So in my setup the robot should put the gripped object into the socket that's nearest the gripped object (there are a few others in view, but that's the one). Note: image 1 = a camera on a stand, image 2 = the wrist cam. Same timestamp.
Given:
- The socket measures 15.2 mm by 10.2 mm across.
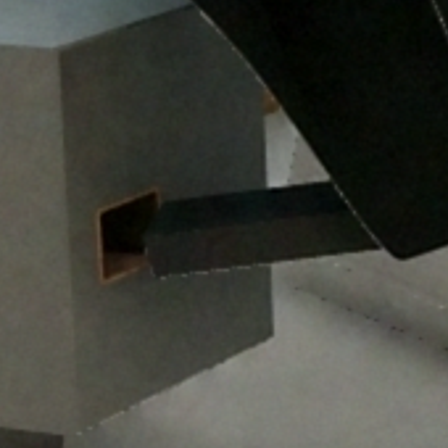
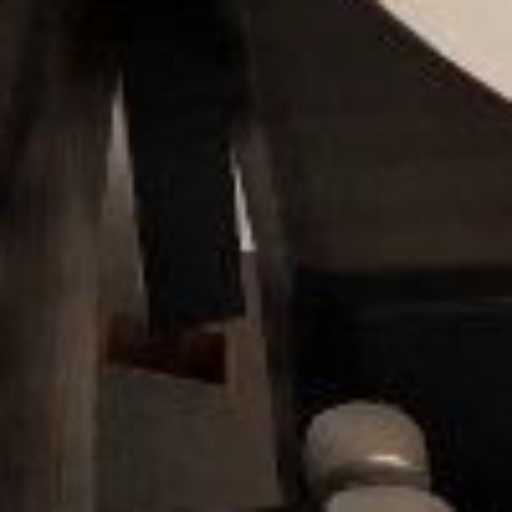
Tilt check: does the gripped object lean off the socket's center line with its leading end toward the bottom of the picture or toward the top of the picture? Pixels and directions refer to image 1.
down

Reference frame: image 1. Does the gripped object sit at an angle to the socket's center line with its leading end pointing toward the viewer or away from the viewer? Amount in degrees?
12 deg toward

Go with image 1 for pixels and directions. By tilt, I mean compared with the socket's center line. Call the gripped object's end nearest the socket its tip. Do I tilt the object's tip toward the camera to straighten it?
No.

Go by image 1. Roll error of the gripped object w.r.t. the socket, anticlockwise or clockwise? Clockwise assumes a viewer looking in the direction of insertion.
anticlockwise

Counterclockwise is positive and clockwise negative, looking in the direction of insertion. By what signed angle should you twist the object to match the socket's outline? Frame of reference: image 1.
-13°

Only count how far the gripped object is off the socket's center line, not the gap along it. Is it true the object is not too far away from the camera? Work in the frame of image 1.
Yes

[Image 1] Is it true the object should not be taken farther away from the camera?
No

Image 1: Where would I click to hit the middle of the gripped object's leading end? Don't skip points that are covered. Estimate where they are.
(158, 239)

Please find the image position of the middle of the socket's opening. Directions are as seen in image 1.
(130, 235)

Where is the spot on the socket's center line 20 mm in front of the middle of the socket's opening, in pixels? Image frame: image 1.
(247, 246)

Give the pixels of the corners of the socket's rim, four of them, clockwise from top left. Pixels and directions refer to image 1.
(99, 213), (156, 190), (159, 256), (103, 280)

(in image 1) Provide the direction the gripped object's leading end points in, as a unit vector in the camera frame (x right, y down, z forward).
[-0.98, 0.13, 0.18]

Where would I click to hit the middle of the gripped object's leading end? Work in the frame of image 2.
(192, 307)

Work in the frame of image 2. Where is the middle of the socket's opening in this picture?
(166, 347)

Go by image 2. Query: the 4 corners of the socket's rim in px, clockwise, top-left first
(110, 310), (226, 333), (228, 387), (103, 362)

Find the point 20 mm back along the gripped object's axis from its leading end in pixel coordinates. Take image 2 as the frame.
(178, 167)

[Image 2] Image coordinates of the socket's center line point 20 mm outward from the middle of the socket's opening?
(195, 199)

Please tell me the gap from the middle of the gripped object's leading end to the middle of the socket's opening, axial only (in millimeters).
6.2

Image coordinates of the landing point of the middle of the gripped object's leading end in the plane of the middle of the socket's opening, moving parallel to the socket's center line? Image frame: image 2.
(184, 352)

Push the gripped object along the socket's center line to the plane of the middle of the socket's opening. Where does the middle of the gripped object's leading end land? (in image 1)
(121, 236)

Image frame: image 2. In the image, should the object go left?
Yes

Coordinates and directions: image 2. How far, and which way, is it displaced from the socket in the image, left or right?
2.2 mm right

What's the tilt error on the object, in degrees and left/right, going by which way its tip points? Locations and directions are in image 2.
14° right

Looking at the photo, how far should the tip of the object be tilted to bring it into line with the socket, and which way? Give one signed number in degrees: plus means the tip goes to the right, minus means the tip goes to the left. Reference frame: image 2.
-14°

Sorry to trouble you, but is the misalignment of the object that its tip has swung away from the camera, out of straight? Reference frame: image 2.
Yes
